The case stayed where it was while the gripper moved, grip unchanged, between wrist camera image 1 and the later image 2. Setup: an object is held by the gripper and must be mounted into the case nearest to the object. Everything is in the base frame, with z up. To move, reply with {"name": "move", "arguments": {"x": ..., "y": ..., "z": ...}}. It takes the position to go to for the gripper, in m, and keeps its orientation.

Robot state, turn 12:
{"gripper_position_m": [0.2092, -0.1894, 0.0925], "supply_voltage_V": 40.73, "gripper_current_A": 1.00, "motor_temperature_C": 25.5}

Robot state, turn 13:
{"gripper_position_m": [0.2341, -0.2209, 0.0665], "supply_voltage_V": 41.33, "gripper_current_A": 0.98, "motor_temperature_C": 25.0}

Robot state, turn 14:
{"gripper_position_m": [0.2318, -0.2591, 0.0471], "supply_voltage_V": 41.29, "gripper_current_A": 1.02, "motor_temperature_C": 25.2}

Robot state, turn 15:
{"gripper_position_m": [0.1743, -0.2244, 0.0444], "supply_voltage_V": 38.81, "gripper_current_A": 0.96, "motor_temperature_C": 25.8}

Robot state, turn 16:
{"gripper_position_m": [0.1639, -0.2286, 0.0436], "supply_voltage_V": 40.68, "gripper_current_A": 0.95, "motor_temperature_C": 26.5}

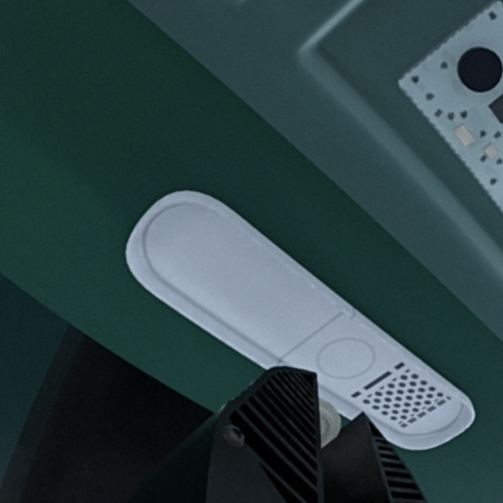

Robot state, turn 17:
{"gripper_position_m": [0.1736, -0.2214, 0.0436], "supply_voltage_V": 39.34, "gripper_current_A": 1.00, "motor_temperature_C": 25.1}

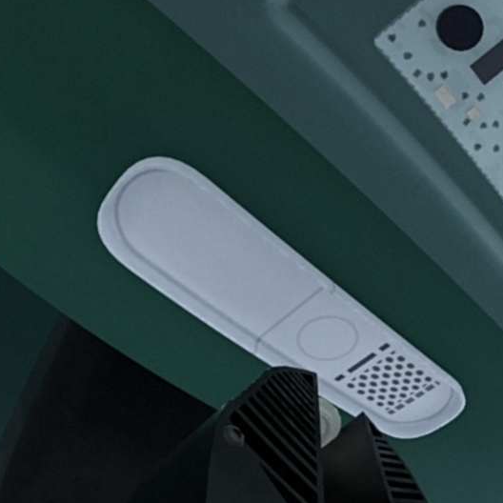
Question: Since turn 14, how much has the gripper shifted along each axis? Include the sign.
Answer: [-0.0582, 0.0377, -0.0035]
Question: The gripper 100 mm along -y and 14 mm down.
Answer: {"name": "move", "arguments": {"x": 0.1736, "y": -0.3214, "z": 0.0296}}
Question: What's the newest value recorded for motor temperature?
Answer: 25.1 C
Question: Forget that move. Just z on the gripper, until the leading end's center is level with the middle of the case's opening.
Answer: {"name": "move", "arguments": {"x": 0.1736, "y": -0.2214, "z": 0.0078}}
